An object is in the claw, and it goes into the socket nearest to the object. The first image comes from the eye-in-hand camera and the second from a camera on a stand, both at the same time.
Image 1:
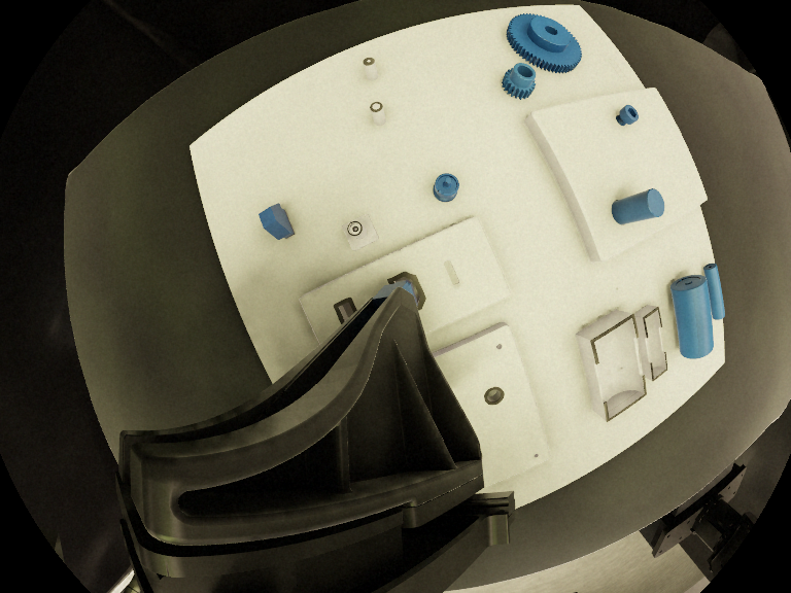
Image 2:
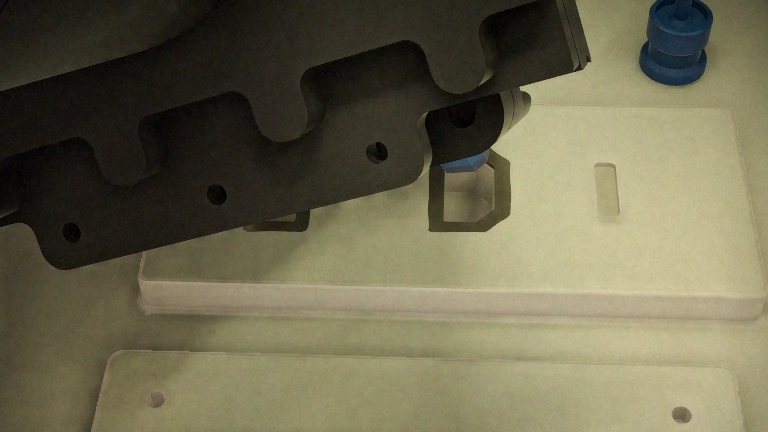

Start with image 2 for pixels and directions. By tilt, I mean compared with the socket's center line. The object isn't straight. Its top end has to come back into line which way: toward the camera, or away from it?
away

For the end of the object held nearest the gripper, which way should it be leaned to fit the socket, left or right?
right

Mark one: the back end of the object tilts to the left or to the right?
left

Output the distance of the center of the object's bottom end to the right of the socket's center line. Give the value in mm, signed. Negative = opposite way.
0
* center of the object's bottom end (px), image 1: (407,294)
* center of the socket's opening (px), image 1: (408,292)
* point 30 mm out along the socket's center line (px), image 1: (406,297)
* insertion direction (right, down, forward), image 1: [0.08, -0.08, 0.99]
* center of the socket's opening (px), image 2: (469,186)
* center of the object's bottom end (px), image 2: (472,134)
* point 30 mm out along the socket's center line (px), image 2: (473,74)
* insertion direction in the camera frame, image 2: [0.02, 0.66, 0.75]
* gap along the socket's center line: 15 mm
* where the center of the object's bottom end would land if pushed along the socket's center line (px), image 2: (470,187)
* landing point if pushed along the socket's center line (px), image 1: (408,292)
